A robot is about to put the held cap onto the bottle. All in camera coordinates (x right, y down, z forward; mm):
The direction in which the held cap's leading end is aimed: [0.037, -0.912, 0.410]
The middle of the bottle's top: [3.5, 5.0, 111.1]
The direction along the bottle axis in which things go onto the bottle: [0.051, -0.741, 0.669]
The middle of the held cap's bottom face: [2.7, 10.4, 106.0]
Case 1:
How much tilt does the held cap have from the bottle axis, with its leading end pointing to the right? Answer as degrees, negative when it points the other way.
-1
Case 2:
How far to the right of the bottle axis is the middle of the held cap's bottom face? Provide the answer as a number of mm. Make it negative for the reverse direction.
0
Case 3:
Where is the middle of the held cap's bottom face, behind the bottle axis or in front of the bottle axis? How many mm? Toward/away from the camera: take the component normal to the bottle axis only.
0 mm
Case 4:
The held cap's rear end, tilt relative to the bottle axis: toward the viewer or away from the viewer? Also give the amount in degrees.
Away, 18°
